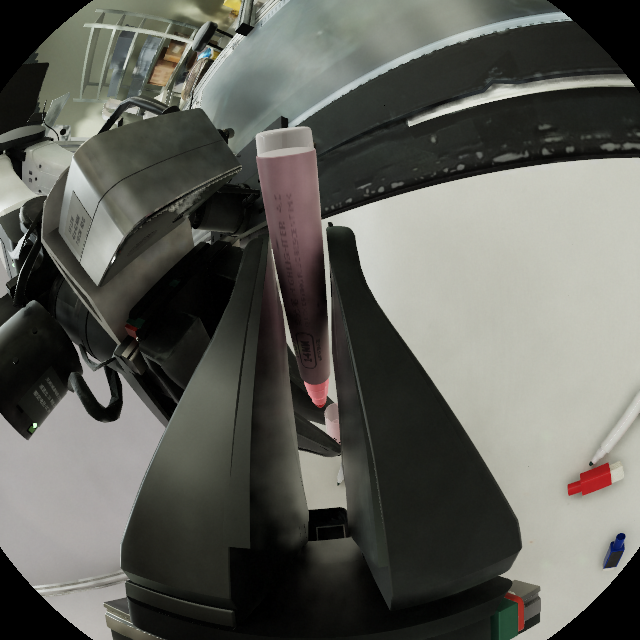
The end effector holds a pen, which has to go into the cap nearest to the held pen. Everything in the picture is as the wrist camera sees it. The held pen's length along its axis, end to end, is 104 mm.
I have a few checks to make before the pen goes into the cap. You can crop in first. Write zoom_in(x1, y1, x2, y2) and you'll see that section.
zoom_in(260, 370, 370, 480)
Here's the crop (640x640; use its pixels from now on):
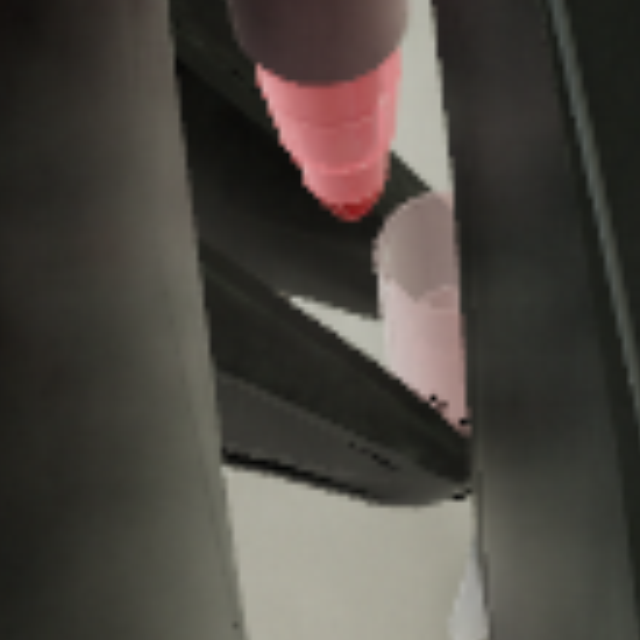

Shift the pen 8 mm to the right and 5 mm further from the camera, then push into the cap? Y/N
Yes. It's already straight, so go ahead.

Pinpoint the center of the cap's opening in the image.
(447, 251)

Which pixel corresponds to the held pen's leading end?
(349, 211)

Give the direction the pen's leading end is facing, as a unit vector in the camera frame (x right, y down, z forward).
[0.07, 0.72, 0.69]

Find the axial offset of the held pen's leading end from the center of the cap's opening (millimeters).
19 mm

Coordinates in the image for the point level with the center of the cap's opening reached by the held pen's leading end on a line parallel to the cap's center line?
(365, 309)

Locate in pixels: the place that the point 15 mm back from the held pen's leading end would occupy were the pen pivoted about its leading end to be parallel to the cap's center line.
(333, 109)
